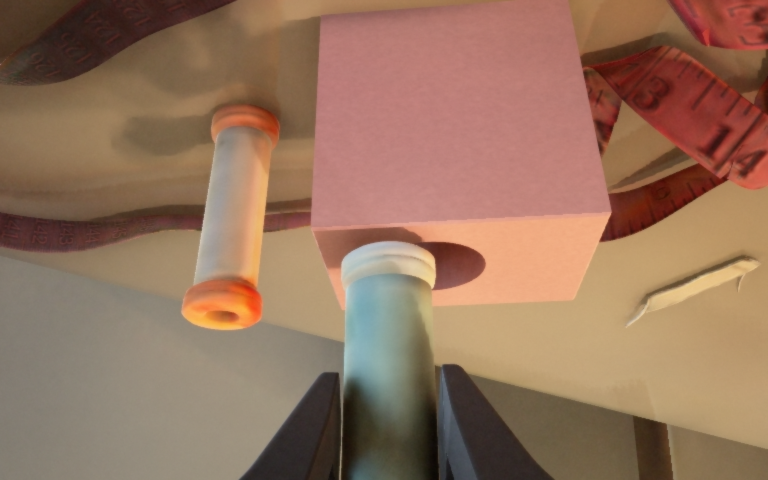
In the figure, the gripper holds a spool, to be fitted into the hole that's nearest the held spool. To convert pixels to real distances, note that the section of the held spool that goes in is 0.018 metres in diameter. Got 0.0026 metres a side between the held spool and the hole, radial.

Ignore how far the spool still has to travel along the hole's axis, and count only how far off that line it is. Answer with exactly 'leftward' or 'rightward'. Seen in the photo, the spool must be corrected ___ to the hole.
rightward
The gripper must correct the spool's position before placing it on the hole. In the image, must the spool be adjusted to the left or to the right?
To the right
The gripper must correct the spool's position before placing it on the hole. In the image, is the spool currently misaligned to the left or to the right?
To the left
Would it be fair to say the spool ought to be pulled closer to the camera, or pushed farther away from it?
pushed
